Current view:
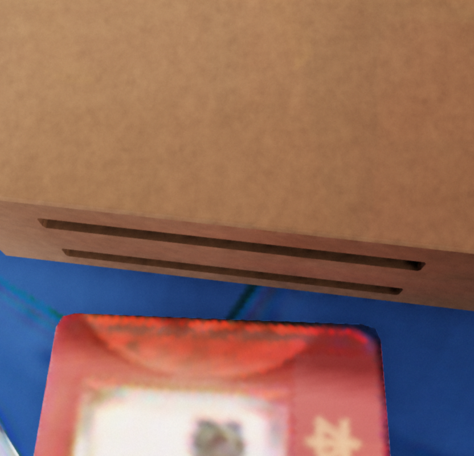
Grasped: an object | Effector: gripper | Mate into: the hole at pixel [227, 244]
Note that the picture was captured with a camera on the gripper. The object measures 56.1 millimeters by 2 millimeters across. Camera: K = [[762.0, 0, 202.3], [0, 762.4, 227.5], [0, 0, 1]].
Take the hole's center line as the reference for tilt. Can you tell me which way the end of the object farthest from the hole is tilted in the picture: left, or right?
Right
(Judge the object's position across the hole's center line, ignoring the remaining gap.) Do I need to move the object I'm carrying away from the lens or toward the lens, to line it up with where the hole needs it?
I need to move it toward the lens.
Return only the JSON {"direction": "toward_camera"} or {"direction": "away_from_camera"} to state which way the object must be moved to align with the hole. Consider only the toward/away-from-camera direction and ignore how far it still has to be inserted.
{"direction": "toward_camera"}
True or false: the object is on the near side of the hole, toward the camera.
False
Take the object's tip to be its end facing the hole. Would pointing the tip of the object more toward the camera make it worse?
No
